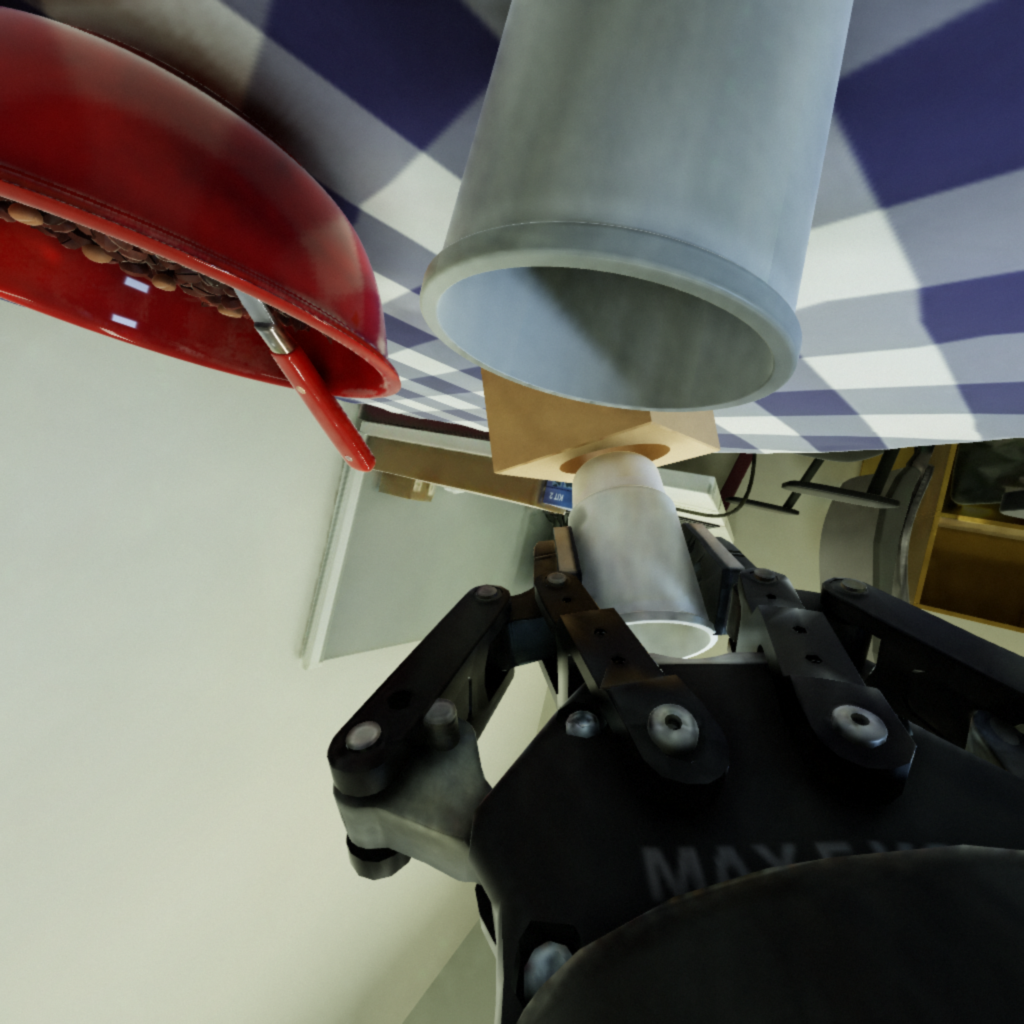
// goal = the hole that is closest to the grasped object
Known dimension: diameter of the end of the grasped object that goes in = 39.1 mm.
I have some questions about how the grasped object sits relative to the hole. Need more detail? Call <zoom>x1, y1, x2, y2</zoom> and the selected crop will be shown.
<zoom>480, 420, 760, 700</zoom>
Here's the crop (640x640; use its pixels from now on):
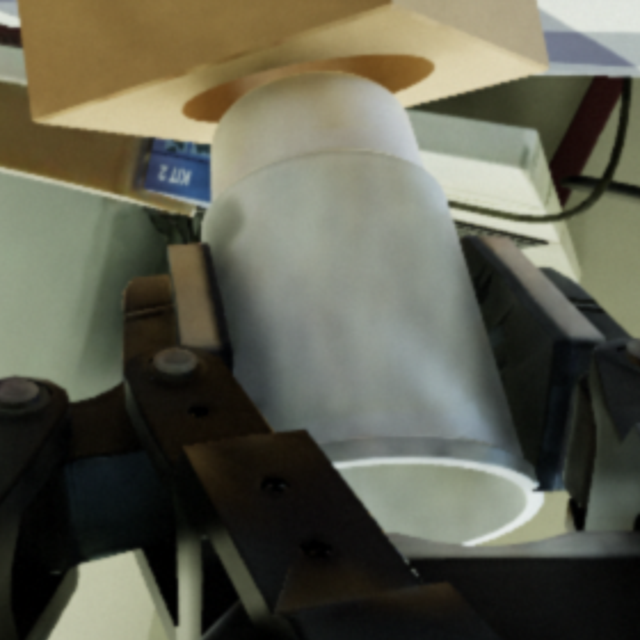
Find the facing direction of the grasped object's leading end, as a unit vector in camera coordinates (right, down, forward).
[0.00, -0.83, 0.56]
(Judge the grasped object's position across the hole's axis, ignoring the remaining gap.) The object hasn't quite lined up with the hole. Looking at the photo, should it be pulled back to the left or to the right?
It should be pulled back to the right.
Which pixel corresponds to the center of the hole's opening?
(305, 92)
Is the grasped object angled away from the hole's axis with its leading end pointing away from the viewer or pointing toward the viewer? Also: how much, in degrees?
away, 27.3°
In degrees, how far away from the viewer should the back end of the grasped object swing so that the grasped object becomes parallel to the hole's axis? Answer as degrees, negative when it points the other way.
+27.3
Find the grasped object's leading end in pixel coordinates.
(305, 121)
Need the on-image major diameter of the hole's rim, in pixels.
256 px
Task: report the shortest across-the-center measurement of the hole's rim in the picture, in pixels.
53 px
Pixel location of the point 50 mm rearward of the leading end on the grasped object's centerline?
(348, 388)
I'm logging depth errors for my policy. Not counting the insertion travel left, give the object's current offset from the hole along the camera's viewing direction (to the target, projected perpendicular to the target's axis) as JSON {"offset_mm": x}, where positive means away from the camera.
{"offset_mm": -5.8}
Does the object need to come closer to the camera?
No.
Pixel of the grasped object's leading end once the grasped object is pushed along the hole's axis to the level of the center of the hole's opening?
(299, 86)
